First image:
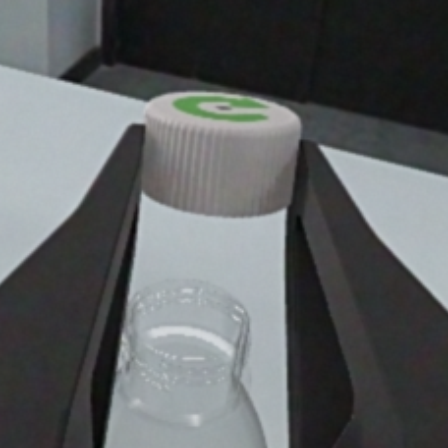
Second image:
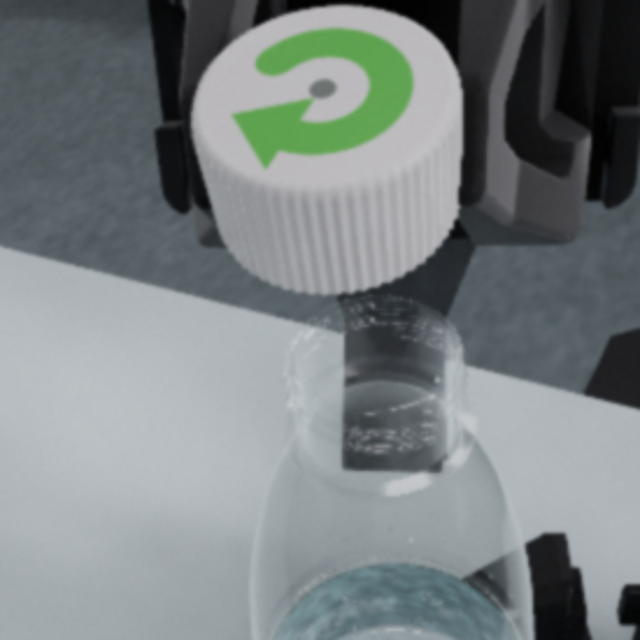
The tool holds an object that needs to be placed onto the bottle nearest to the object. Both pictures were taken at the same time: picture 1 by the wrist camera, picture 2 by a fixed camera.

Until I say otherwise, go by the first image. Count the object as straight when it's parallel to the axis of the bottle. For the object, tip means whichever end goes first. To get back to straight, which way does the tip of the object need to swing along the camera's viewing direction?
Away from the camera
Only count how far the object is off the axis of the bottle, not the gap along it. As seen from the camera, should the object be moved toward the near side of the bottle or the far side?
near
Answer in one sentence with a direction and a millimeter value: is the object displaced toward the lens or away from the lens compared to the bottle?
It is displaced 4.4 mm away from the lens.
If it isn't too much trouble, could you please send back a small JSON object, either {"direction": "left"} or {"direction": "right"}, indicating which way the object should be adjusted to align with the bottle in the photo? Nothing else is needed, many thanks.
{"direction": "left"}
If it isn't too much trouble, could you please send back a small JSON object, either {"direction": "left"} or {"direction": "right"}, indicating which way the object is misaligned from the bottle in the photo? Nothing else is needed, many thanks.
{"direction": "right"}
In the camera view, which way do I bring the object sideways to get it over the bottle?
To the left
